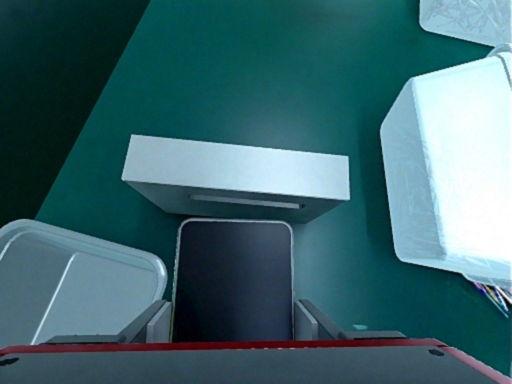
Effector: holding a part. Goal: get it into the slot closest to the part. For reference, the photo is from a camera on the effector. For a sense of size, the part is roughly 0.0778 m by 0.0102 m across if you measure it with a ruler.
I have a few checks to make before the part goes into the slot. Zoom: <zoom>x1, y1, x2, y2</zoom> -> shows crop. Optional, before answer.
<zoom>150, 150, 360, 360</zoom>
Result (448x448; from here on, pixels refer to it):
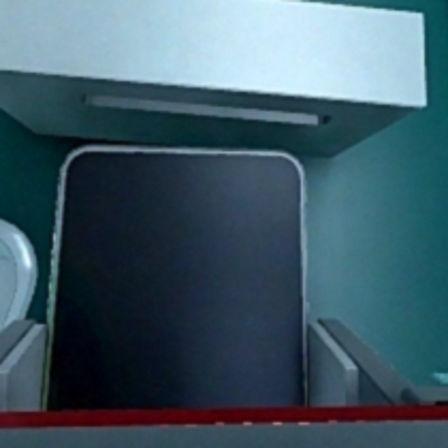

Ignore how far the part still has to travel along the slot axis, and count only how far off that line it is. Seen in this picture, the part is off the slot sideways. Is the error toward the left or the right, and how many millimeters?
Toward the left, 5.6 mm

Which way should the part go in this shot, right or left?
It should go right.

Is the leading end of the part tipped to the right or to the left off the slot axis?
left

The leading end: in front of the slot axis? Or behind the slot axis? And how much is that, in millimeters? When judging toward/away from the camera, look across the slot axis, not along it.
Hard to tell from this view: somewhere between 1.0 mm in front and 12.0 mm behind. I'd look again from closer, or from another side.

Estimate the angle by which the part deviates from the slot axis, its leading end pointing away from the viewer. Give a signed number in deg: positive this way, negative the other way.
-2

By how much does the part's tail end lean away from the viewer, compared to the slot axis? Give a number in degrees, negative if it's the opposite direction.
2

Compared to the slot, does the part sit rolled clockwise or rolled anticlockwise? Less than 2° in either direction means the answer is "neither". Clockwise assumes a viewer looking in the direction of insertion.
neither
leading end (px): [185, 147]
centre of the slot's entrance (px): [206, 110]
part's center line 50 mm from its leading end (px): [180, 311]
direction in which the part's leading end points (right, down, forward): [0.01, -0.97, 0.24]
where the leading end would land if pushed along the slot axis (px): [189, 112]
